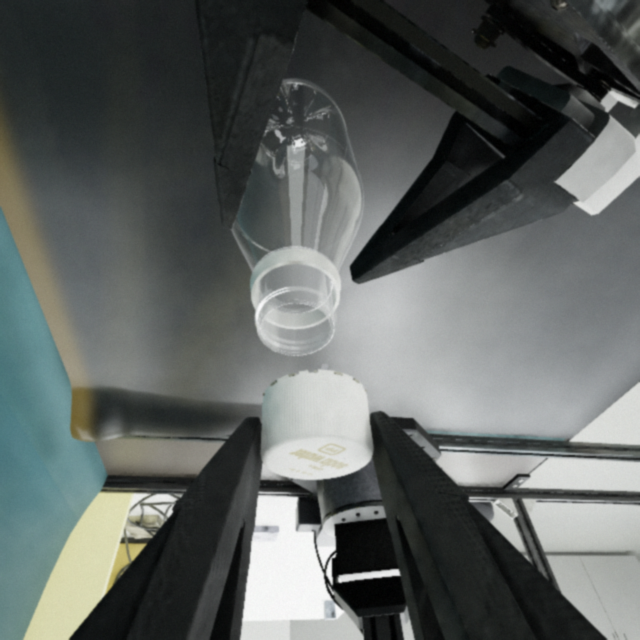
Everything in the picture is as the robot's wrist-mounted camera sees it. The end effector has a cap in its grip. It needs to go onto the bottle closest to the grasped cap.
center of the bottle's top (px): [296, 330]
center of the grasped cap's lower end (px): [314, 399]
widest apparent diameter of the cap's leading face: 105 px
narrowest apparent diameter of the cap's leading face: 54 px

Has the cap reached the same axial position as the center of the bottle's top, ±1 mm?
no
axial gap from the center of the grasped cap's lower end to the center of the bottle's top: 19.8 mm

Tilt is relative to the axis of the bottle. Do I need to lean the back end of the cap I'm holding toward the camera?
Yes.

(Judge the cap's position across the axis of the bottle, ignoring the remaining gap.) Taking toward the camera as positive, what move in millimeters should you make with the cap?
9.1 mm

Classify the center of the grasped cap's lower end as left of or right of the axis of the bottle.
right

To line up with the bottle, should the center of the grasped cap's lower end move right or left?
left
